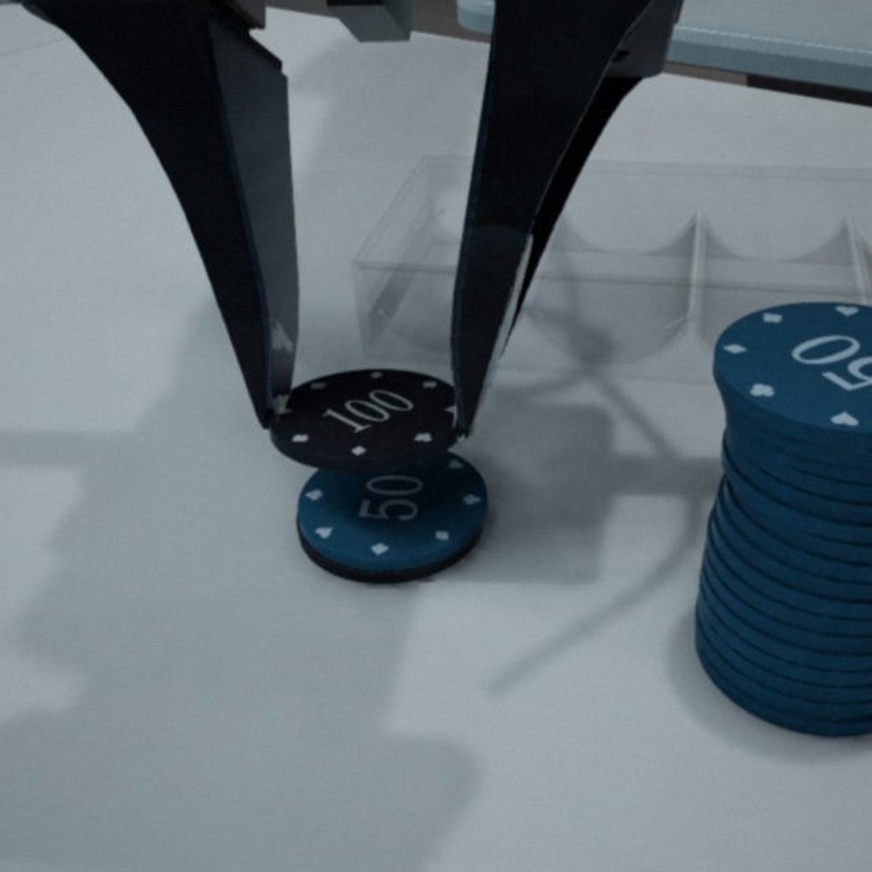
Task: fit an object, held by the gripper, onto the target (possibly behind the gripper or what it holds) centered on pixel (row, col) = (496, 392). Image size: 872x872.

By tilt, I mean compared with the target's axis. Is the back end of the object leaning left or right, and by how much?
Right, 2°
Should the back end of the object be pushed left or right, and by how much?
Left, 2°
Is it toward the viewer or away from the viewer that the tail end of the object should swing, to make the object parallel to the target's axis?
Toward
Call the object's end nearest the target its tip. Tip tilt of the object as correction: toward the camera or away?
As correction, the tip should be tilted 6° away from the camera.
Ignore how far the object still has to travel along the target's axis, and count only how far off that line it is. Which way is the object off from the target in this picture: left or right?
left
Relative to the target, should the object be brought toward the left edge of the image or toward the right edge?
It should be brought toward the right edge.
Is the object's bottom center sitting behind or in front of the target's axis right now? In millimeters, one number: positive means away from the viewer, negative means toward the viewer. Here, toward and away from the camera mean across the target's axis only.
1.5
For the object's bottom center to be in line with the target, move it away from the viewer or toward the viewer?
Toward
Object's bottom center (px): (368,423)
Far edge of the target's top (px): (386,442)
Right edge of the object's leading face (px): (467,416)
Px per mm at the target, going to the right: 4.9
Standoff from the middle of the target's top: 17.2 mm
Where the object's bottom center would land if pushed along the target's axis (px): (376,493)
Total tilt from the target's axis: 7°
